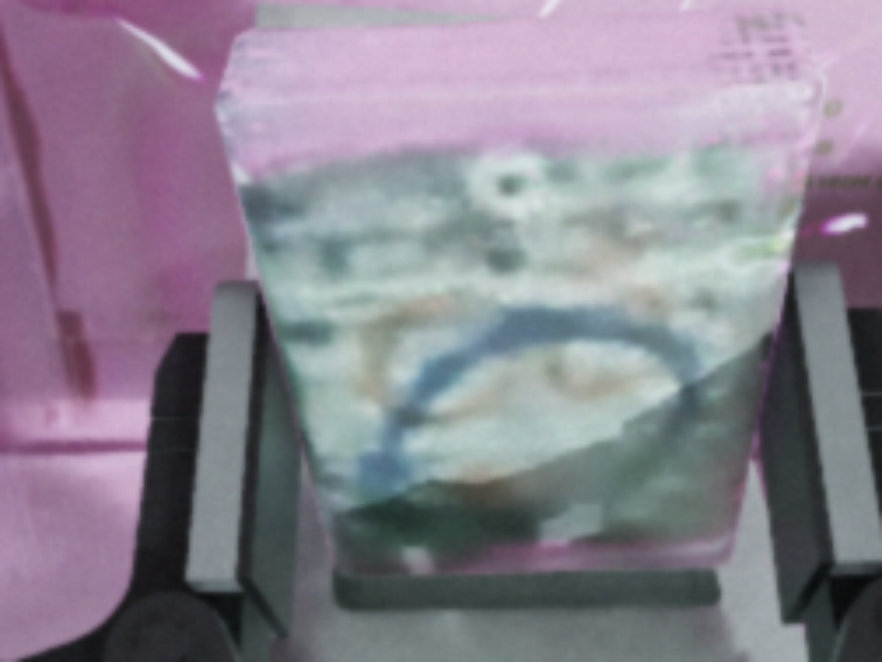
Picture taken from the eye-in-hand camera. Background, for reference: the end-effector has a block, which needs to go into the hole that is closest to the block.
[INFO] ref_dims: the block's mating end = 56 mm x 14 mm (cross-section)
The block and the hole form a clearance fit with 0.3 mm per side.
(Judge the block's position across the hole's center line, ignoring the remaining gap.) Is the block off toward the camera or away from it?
away

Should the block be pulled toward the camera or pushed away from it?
pulled

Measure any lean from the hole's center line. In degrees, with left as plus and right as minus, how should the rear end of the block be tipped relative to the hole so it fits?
-10°

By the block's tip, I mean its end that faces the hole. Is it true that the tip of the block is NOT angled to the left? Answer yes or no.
yes

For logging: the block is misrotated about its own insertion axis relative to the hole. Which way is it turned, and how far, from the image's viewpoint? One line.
clockwise 5 degrees

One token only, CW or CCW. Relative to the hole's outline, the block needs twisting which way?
CCW

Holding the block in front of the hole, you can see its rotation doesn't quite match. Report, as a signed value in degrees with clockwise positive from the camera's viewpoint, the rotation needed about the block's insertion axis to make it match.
-5 degrees
